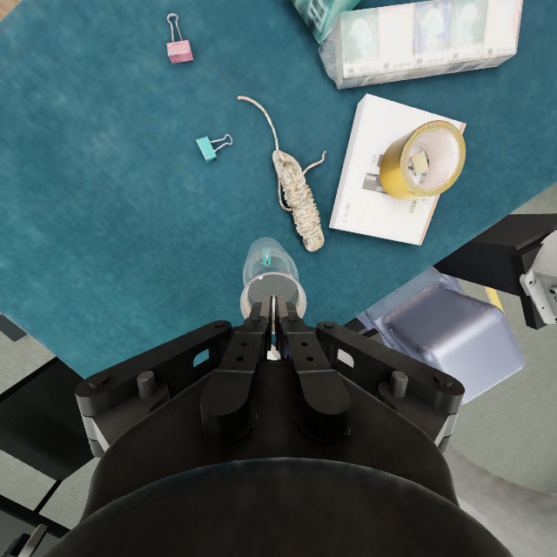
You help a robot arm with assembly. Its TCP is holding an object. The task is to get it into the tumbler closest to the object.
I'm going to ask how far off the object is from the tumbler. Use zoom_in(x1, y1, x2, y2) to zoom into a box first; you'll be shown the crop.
zoom_in(210, 220, 330, 340)
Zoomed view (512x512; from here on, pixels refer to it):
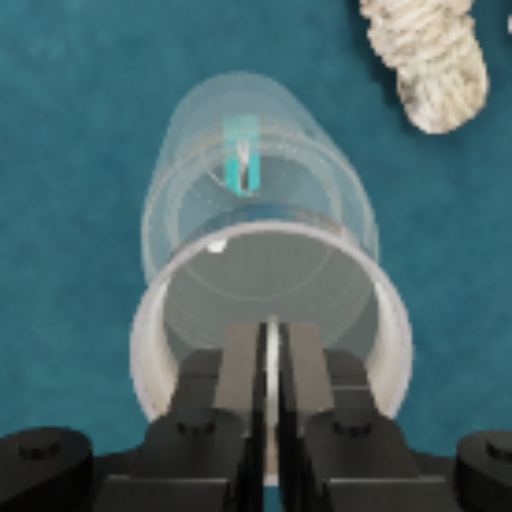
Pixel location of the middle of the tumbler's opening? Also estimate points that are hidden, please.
(262, 259)
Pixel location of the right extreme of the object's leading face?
(388, 296)
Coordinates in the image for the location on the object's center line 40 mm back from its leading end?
(272, 402)
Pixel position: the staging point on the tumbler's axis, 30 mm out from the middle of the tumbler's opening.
(270, 295)
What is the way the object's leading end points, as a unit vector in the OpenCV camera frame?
[-0.03, -0.26, 0.96]
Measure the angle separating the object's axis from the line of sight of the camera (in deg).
19.7°
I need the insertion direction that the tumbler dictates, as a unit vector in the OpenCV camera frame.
[-0.09, -0.27, 0.96]
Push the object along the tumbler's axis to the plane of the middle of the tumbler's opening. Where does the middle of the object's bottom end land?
(257, 245)
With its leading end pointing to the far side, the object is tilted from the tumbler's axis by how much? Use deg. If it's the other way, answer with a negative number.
+0.9
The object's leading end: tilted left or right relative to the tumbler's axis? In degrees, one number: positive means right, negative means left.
+3.5
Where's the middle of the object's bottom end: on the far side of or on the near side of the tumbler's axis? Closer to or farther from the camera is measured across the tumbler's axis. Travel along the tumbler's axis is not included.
near side
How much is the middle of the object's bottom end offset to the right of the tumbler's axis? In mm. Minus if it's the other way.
-1
